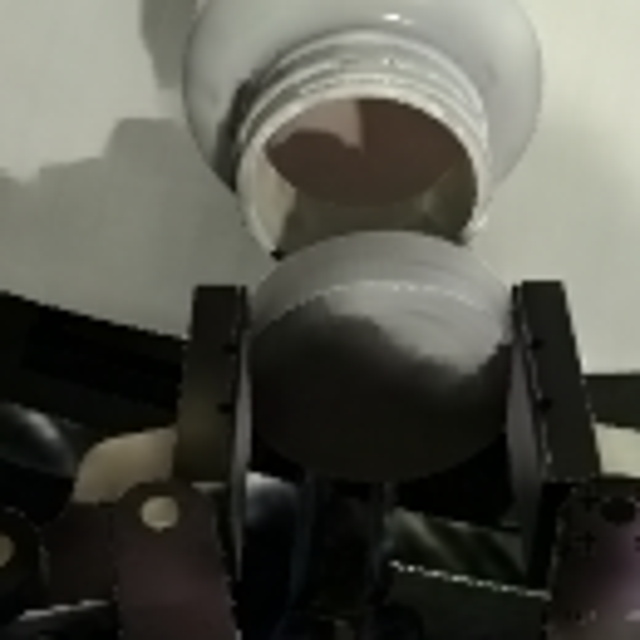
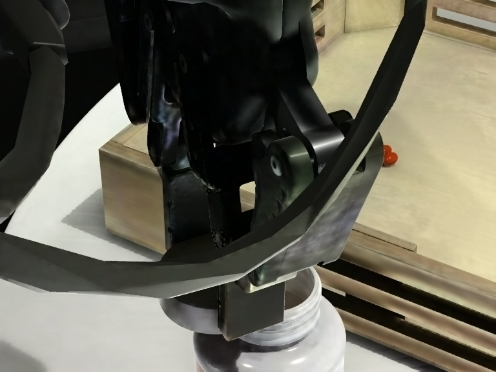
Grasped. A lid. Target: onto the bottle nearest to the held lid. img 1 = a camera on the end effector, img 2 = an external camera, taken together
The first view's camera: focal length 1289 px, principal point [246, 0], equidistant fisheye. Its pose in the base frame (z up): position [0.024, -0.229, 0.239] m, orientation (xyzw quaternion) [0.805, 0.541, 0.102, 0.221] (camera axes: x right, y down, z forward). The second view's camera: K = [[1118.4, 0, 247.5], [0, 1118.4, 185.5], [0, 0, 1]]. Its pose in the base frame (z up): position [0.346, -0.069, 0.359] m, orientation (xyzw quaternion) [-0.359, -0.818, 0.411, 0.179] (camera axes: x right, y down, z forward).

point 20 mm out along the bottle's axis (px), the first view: [362, 287]
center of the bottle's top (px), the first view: [362, 192]
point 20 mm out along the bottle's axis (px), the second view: [270, 237]
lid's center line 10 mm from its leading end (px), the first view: [381, 385]
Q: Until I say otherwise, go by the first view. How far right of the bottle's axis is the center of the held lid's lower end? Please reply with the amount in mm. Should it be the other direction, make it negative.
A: 2.3
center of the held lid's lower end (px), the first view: [379, 336]
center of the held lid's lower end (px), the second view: [216, 293]
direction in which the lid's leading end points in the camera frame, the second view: [0.00, 0.80, 0.60]
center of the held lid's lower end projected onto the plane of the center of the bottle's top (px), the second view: [217, 304]
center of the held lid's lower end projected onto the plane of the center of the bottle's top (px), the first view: [379, 312]
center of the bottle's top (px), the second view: [270, 281]
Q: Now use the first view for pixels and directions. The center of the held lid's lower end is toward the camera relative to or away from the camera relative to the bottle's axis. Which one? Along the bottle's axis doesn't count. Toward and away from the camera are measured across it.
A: away
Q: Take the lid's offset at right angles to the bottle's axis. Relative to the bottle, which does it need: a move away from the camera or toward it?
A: toward
